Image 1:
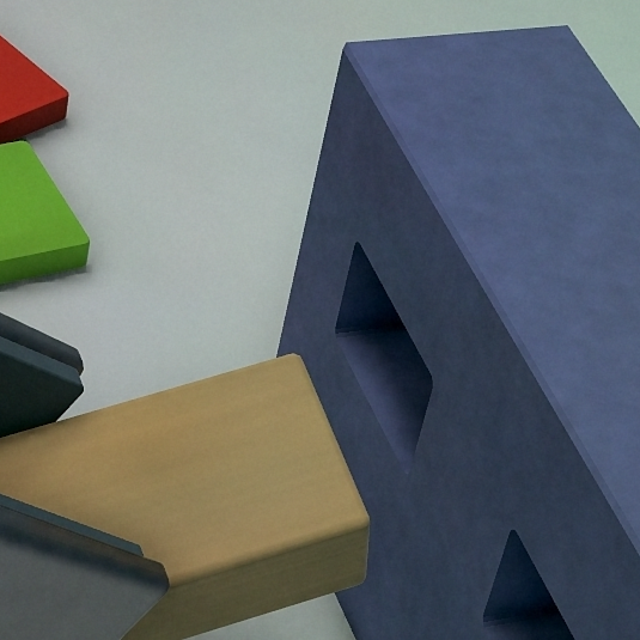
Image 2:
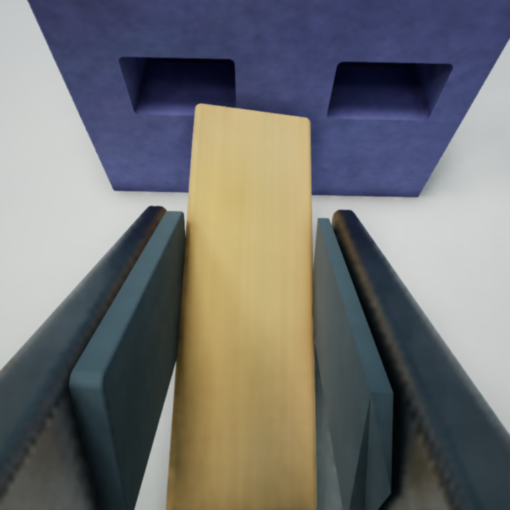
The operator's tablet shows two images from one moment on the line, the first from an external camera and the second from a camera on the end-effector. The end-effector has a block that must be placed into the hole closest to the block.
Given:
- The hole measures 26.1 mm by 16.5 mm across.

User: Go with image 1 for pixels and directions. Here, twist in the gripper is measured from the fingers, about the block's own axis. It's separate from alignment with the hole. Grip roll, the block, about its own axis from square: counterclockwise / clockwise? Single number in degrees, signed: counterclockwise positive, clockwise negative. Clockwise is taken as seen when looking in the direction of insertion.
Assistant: -11
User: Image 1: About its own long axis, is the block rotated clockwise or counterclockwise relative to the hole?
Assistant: clockwise
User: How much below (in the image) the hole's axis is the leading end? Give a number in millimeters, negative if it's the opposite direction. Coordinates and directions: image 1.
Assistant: 12.2
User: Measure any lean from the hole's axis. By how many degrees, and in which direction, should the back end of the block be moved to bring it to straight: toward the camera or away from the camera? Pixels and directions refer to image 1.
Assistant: 10°, toward the camera
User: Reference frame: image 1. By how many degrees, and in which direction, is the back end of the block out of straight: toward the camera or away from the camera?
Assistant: 10°, away from the camera
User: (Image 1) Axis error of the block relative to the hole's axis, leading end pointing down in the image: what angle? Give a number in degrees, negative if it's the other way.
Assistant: -9
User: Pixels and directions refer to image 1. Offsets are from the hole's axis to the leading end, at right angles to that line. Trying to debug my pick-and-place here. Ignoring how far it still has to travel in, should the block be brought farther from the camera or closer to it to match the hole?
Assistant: Farther
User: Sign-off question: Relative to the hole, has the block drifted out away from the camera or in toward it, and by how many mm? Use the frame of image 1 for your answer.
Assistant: In toward the camera, 11.2 mm
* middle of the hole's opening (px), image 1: (381,356)
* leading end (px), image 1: (334,465)
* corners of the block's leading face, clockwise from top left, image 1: (299,346), (373,522), (368,585), (297,414)
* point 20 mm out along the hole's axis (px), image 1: (229,375)
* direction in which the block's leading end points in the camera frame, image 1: [0.95, -0.27, 0.19]
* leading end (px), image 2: (249,128)
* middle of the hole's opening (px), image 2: (181,88)
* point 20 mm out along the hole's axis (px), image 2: (171,151)
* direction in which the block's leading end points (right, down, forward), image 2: [0.02, -0.96, 0.28]
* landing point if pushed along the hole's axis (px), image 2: (250,90)
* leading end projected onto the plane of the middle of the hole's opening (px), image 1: (431,451)
